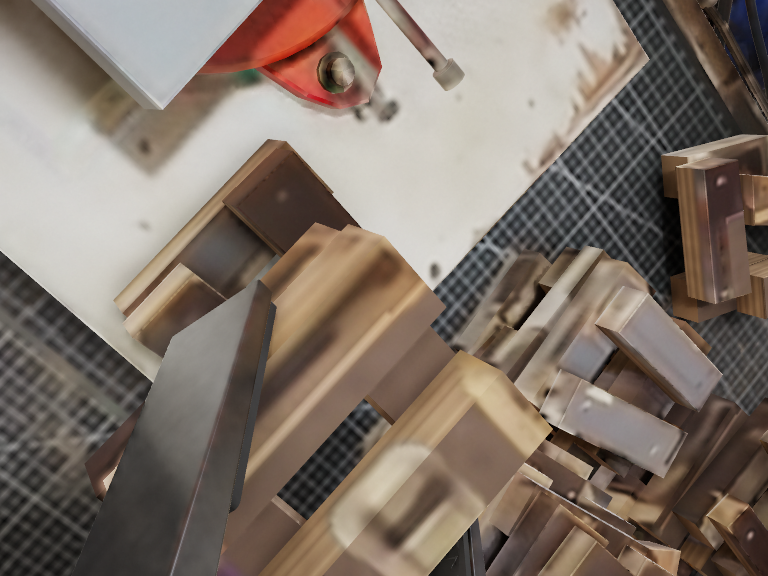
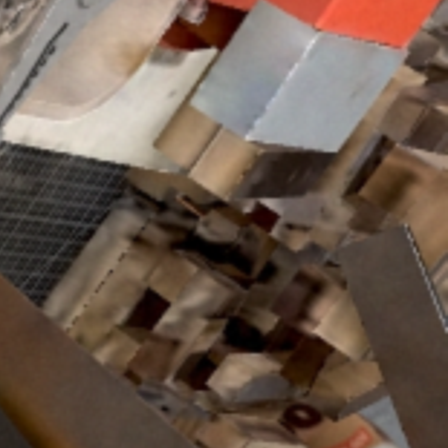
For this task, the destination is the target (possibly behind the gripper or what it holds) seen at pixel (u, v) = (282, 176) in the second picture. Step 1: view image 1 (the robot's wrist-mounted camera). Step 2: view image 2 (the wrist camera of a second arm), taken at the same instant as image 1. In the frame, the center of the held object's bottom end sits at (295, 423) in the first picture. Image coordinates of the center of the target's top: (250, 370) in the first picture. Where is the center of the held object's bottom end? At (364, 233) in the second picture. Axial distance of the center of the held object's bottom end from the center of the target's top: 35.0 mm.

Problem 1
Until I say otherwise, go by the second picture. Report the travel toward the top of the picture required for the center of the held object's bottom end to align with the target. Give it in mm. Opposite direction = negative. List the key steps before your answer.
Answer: Leading end at (364, 233), target at (282, 176)
Gap along the axis ≈ 35.0 mm
Pushed straight on, it lands at (282, 180)
Its miss has a component of 3.7 px toward the bottom of the picture
Scale that way ≈ 2.88 px/mm
Offset = 3.7 / 2.88 = 1.3 mm
=> 1.3
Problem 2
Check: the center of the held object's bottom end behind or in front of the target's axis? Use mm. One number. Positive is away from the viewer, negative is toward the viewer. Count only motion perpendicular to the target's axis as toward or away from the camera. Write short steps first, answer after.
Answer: The second picture: leading end at (364, 233), target at (282, 176)
The first picture: leading end at (295, 423), target at (250, 370)
Let g be the gap along the axis, d the offset away from the second picture's camera, and s the offset downward in the second picture
s ≈ 1.3 mm
In the second picture it looks 33.3 mm out along the axis: 0.93 g + 0.37 d = 33.3
In the first picture it looks 15.5 mm out along the axis: 0.39 g + 0.91 d - 0.13 s = 15.5
Solving: g = 34.9 mm, d = 2.3 mm
=> 2.3
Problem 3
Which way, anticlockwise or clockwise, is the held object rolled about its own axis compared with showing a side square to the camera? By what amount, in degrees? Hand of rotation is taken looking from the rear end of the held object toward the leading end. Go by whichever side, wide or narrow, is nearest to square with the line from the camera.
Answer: anticlockwise, 9°
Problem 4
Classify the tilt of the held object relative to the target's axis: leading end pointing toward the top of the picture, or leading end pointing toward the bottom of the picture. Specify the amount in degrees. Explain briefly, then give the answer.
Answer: Leading end at (364, 233)
30 mm back along its center line: (439, 282)
If it were straight, that would be at (439, 282)
The difference has a component of 0.6 px toward the top of the picture
At about 3.08 px/mm, that's 0.6 / 3.08 = 0.2 mm
Its rear end leans asin(0.2 / 30) = 0° that way
=> 0°
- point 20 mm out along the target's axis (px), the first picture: (274, 393)
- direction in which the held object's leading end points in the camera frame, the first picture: [-0.43, -0.20, 0.88]
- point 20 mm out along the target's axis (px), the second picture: (329, 206)
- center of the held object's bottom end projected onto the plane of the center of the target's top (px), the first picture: (251, 380)
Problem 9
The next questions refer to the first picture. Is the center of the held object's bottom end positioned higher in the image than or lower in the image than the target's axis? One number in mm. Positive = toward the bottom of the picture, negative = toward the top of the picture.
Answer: 2.5
